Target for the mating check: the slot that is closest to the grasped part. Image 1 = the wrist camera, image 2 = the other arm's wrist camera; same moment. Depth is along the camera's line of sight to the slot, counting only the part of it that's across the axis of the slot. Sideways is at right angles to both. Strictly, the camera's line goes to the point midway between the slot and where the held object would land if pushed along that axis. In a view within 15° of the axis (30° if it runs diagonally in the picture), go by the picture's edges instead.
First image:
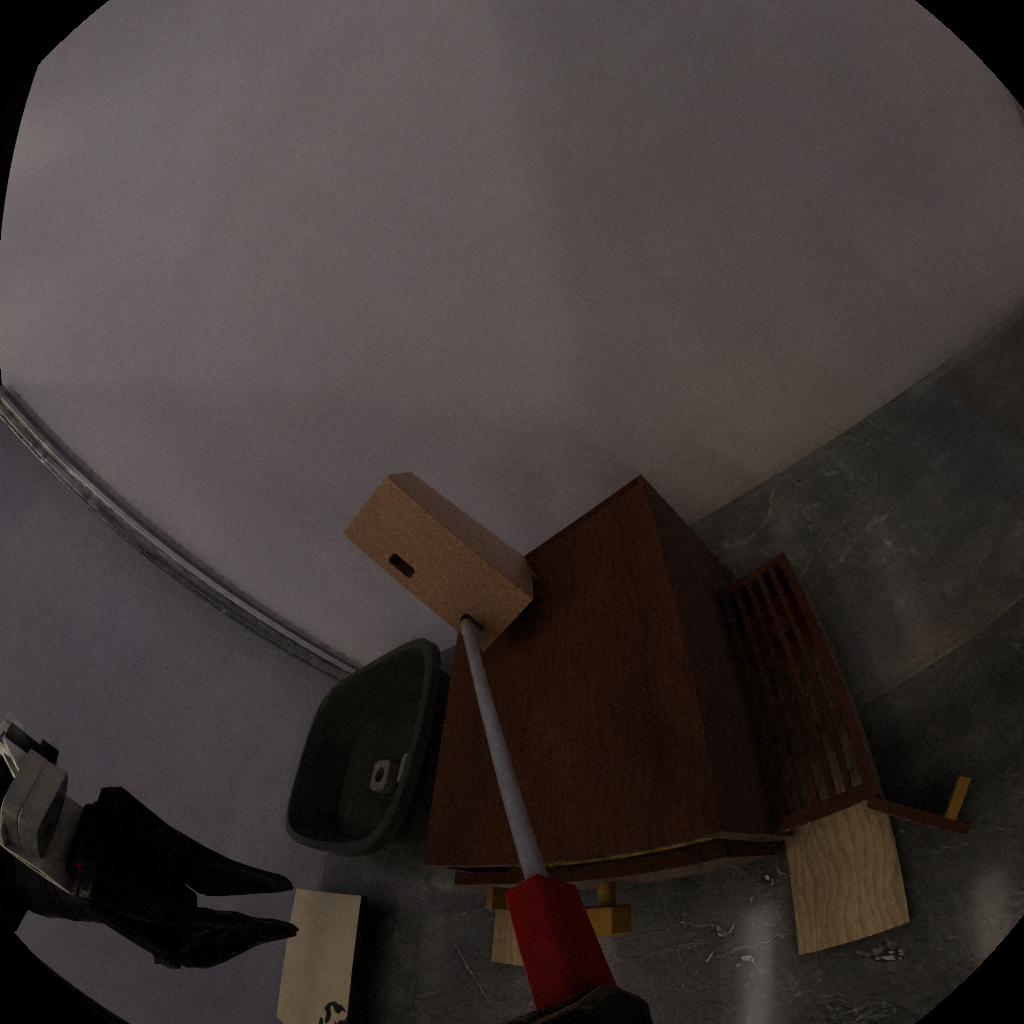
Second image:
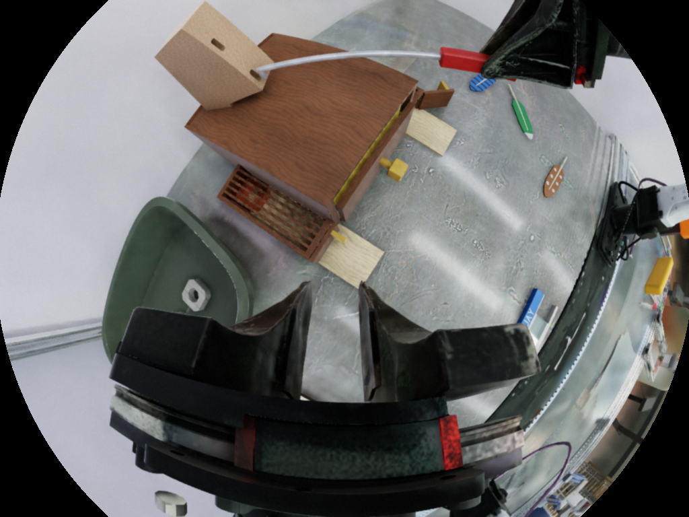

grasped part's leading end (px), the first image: (472,628)
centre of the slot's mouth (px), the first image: (473,625)
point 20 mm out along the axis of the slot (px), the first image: (469,638)
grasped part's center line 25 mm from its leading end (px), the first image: (477,649)
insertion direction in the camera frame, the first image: [0.03, -0.13, 0.99]
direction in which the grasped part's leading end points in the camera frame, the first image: [-0.20, -0.22, 0.96]
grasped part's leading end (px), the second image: (259,73)
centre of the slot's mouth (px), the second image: (255,75)
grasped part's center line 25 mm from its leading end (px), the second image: (282,68)
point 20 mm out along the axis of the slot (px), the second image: (270,69)
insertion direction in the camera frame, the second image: [-0.91, -0.13, 0.40]
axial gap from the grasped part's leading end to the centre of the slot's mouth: 5.4 mm
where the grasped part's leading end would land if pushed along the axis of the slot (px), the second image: (255,75)
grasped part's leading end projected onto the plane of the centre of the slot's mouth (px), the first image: (473,624)

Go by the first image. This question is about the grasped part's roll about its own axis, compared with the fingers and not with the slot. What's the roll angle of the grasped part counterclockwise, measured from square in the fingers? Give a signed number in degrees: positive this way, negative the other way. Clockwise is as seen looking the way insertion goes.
-4

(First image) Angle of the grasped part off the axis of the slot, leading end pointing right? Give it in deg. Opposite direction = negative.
-14

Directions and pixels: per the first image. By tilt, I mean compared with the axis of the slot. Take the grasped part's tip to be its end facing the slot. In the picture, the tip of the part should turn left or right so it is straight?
right

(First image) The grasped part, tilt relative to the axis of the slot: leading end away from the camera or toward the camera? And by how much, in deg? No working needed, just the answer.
1° toward

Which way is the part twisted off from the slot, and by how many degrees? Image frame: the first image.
Clockwise, 5°

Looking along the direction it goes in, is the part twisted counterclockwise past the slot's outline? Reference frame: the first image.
No.

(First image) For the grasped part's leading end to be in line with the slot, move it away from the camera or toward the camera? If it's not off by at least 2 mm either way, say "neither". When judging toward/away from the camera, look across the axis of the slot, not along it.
neither
